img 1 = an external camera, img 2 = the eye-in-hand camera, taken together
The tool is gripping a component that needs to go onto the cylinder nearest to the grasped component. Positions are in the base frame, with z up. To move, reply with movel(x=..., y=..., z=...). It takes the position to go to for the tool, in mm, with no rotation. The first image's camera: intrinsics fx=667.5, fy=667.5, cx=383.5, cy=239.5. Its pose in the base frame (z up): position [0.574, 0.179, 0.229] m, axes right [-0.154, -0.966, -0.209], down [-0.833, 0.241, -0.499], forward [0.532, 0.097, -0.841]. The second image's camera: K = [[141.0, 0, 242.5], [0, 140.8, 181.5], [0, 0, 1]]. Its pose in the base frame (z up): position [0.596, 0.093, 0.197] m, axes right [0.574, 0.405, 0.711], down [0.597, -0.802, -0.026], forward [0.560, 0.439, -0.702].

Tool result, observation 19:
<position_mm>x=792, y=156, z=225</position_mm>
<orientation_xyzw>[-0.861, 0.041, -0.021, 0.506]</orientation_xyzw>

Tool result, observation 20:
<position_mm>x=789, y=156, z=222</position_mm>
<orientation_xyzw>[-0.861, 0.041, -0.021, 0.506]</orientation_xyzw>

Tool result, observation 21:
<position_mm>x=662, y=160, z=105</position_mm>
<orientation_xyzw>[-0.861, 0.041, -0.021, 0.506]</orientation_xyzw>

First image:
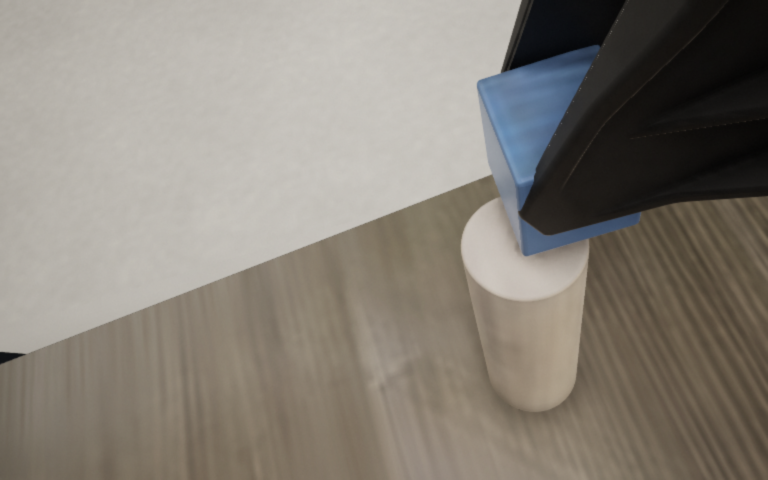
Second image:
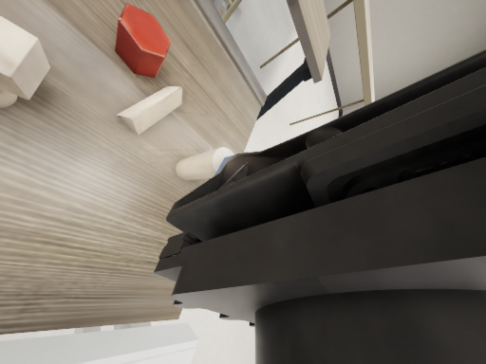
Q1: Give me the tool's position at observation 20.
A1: x=789, y=156, z=222

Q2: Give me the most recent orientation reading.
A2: [-0.861, 0.041, -0.021, 0.506]
